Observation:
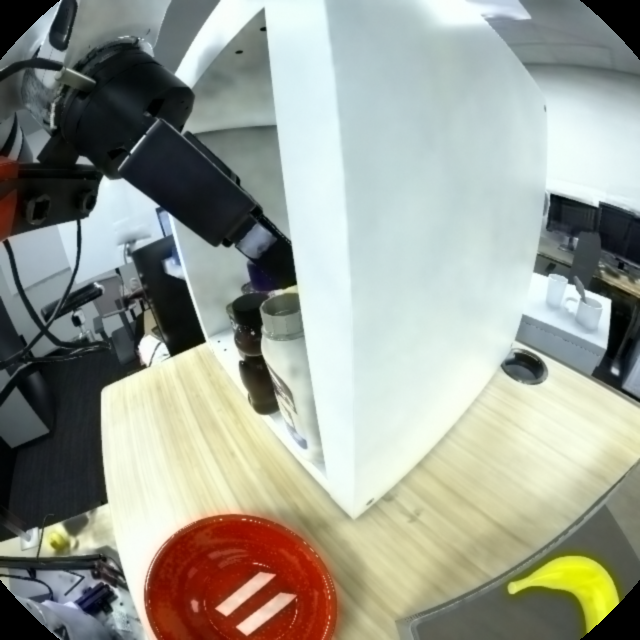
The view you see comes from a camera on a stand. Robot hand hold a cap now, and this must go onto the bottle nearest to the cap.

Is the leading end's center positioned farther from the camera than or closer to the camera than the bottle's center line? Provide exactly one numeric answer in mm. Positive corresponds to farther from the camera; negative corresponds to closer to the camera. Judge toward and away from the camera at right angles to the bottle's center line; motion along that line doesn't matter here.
-9
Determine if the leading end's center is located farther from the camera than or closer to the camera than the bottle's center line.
Closer
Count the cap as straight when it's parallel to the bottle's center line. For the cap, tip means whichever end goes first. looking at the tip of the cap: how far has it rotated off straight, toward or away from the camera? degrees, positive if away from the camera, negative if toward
-5°
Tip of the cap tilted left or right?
Right
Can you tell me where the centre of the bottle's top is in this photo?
(284, 304)
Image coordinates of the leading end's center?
(283, 279)
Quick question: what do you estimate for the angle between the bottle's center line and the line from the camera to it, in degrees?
63°
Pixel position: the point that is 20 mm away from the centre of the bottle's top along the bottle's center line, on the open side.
(280, 278)
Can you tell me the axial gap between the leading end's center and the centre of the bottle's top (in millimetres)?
23 mm
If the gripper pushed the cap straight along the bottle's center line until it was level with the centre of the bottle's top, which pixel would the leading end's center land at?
(288, 309)
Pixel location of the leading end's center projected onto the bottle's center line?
(279, 275)
